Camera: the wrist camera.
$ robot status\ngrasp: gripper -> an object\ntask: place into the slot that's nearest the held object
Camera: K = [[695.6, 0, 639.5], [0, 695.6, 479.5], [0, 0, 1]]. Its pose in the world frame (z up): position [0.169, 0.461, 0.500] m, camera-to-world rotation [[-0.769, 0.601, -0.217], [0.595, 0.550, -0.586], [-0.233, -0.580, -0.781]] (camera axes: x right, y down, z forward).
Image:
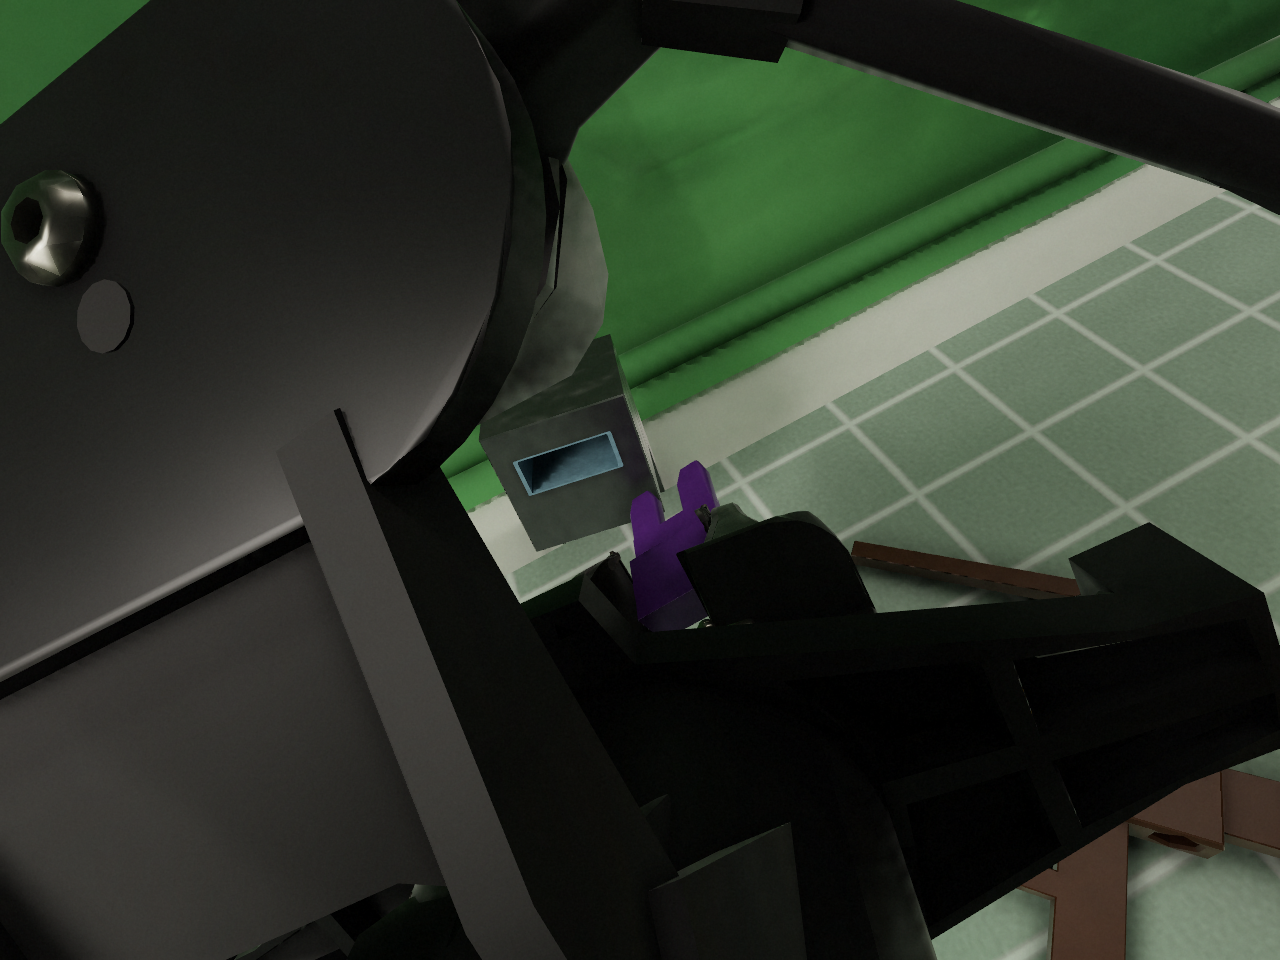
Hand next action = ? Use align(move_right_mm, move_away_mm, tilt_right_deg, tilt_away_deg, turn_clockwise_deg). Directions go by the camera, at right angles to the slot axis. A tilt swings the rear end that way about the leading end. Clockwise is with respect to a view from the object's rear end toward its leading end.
align(-26.7, -9.6, 1, -4, 20)

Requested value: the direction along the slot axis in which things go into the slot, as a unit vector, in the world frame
[-0.42, -0.87, -0.27]

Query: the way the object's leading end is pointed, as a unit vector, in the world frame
[-0.46, -0.86, -0.22]

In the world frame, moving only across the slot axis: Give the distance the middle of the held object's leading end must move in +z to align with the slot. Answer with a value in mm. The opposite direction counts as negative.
13.1

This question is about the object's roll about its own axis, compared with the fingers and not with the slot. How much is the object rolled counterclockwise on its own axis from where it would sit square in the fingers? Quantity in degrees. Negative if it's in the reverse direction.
8

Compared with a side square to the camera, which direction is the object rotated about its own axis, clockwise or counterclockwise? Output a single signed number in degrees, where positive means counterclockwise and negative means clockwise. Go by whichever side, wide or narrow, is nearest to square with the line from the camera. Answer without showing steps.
25

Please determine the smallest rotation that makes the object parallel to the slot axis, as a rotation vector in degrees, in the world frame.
[3, -2, 2]
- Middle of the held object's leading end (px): (666, 482)
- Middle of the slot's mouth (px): (568, 464)
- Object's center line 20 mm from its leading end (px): (677, 529)
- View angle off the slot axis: 34°
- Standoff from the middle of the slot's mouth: 4.2 mm
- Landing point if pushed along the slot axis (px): (664, 474)
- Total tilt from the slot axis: 4°
